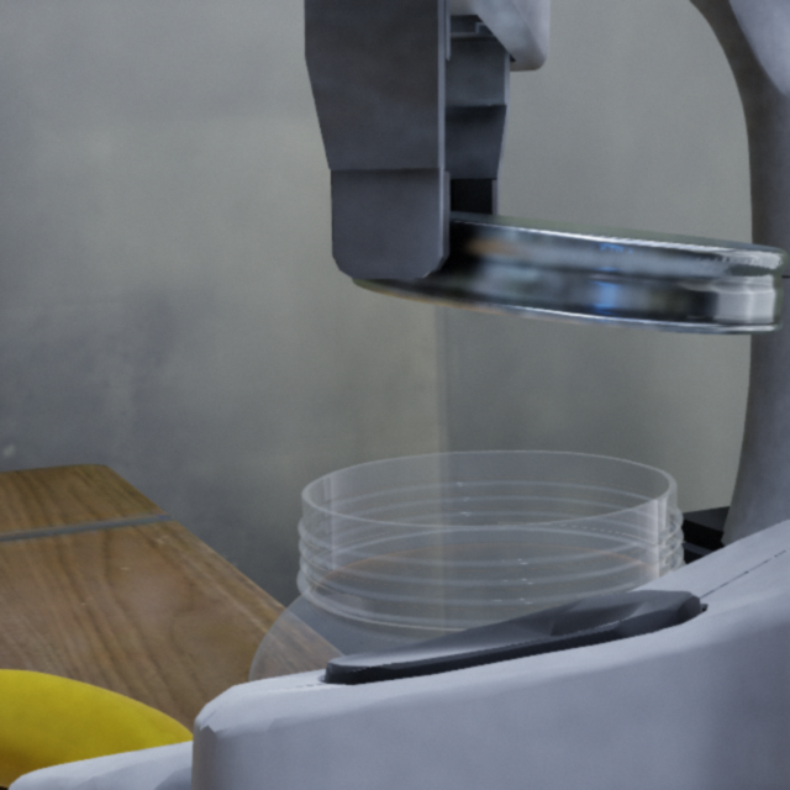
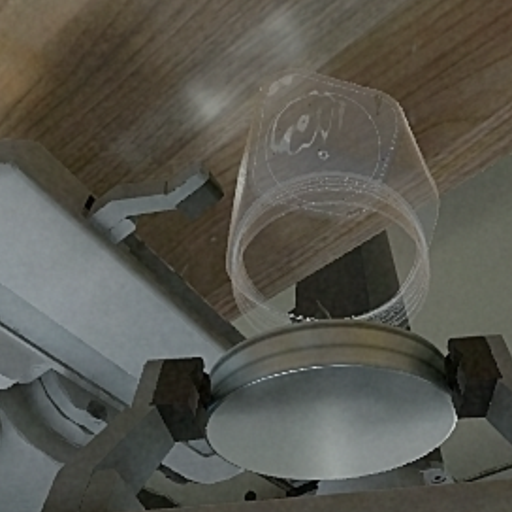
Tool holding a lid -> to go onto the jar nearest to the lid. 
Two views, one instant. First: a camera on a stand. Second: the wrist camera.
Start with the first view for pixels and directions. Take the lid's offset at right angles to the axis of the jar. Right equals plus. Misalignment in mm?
16.1 mm
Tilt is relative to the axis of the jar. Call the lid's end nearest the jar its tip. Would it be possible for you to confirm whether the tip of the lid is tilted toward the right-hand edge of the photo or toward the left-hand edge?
It is tilted toward the left-hand edge.
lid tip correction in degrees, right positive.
8
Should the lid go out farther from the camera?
Yes
